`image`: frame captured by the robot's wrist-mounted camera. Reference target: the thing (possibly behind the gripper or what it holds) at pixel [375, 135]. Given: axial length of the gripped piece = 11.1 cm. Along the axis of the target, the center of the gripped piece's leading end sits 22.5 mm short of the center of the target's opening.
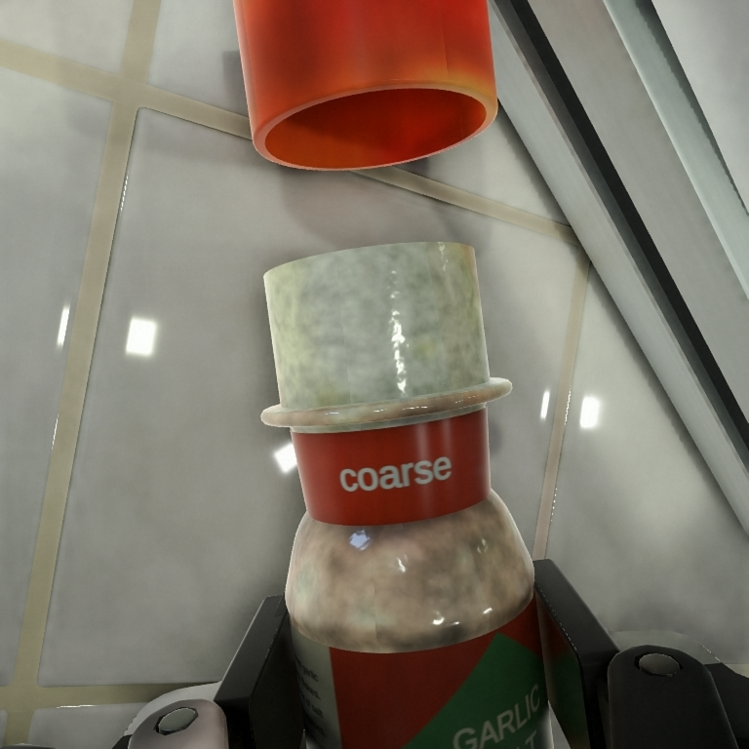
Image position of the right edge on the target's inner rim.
[485, 119]
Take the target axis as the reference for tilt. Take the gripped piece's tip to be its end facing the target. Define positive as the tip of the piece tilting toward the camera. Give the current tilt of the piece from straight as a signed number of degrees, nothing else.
-3
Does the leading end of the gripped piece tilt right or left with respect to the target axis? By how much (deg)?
0 deg
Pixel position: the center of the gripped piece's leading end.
[369, 266]
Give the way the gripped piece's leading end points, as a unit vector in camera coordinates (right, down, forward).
[-0.13, -0.99, -0.03]
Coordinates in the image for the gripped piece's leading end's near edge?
[364, 246]
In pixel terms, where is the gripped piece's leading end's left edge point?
[266, 279]
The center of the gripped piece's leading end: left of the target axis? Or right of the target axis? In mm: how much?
left, 4.0 mm
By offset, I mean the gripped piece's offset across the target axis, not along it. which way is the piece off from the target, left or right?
left
